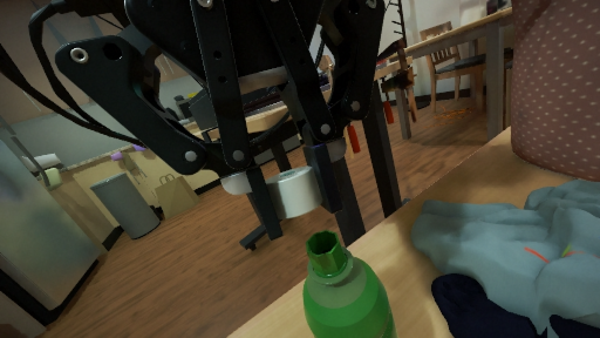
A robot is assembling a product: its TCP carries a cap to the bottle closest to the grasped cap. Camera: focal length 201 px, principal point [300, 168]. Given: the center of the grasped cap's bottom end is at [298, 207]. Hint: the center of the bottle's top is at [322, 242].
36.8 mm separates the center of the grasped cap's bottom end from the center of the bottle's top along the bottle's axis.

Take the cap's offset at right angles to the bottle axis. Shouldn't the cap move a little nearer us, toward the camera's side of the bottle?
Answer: No
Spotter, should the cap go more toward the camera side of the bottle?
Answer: No
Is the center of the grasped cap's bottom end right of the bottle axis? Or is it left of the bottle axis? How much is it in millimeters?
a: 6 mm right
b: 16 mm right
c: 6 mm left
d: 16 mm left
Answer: c
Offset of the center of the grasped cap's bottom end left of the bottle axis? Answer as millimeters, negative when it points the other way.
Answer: 6
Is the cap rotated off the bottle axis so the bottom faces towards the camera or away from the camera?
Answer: towards
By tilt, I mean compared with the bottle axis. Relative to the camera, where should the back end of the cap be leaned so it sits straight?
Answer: Toward the camera
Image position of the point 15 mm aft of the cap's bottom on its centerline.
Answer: [290, 183]
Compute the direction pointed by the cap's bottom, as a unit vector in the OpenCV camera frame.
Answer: [0.30, 0.94, 0.14]
